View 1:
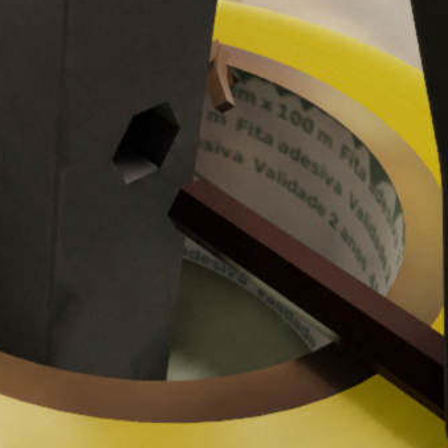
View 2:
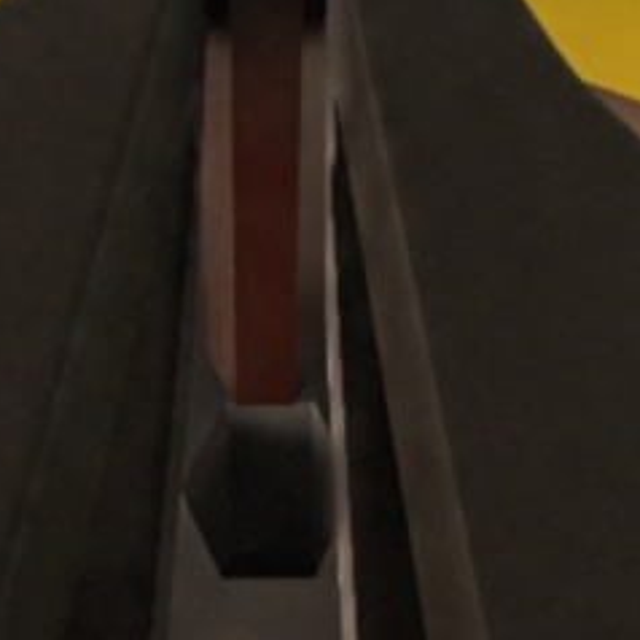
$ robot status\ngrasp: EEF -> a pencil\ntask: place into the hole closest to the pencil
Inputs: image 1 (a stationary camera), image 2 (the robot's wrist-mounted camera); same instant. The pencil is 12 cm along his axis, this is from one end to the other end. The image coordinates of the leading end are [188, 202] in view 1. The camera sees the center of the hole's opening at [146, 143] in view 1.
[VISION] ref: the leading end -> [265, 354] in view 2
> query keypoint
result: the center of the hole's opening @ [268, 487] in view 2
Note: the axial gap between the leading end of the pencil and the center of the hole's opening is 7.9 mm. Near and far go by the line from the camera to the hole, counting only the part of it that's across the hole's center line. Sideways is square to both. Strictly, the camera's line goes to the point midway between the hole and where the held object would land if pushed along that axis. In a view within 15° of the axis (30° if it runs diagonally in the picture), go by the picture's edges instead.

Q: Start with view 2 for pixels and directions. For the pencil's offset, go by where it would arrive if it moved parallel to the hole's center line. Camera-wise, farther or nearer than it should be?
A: Farther

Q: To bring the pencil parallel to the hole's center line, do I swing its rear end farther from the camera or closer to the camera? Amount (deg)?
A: farther, 1.0°

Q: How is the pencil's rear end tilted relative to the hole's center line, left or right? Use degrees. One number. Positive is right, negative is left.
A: 0.7
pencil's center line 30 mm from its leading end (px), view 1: [390, 341]
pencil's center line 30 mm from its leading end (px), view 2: [266, 113]
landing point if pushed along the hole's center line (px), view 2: [266, 410]
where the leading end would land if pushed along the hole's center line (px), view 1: [144, 172]
